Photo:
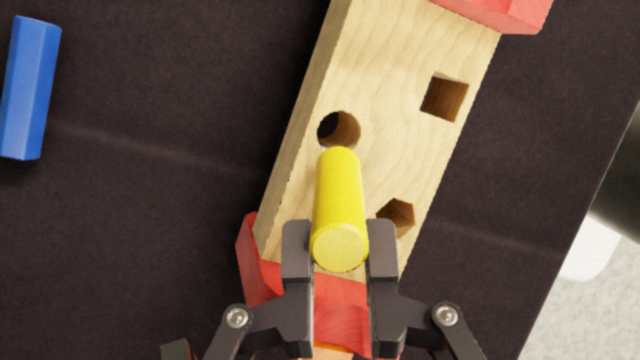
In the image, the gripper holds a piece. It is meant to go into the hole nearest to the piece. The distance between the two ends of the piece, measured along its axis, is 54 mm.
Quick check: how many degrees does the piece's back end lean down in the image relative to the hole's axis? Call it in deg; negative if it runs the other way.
9
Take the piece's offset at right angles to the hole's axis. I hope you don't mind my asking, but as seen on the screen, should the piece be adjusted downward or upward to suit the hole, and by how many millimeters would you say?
Upward, 10.1 mm
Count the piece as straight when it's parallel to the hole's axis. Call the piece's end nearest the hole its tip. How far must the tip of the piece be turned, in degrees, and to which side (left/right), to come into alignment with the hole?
15 degrees, left
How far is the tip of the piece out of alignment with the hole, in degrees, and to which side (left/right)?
15 degrees, right
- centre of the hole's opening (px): [338, 133]
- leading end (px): [338, 165]
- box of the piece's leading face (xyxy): [316, 145, 360, 185]
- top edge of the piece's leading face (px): [338, 145]
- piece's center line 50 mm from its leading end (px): [338, 242]
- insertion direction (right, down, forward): [-0.23, -0.28, 0.93]
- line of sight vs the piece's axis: 24°
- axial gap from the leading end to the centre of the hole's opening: 6.5 mm
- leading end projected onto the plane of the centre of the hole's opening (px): [333, 161]
